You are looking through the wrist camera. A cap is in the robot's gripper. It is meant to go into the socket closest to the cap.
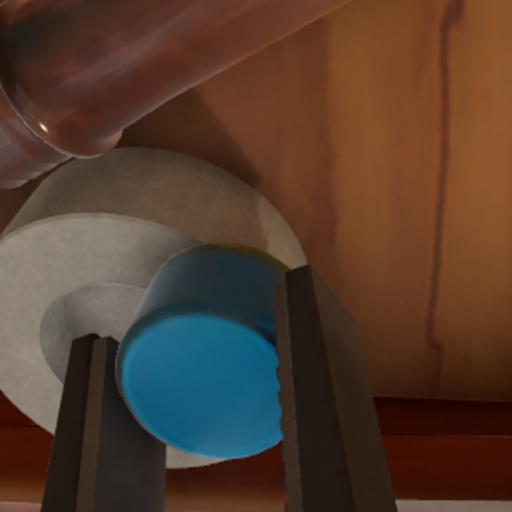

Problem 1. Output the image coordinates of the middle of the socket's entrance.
(127, 355)

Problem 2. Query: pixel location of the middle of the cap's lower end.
(230, 315)

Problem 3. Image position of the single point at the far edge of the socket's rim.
(107, 412)

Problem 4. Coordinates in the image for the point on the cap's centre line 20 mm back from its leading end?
(207, 386)

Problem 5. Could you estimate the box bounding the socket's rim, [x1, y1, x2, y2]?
[39, 282, 217, 419]

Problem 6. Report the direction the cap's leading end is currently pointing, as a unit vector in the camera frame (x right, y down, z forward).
[0.15, -0.42, 0.90]

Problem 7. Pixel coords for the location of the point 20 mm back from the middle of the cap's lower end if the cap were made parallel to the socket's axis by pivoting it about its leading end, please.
(205, 396)

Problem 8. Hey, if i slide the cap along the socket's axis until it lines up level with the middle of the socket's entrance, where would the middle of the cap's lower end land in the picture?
(234, 305)

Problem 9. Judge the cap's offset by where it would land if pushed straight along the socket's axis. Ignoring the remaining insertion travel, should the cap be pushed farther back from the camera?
Yes.

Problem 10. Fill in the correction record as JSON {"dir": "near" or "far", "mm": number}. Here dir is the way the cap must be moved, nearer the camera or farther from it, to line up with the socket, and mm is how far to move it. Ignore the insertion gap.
{"dir": "far", "mm": 23.1}

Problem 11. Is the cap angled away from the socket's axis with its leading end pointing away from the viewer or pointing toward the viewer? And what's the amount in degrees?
Away, 6°
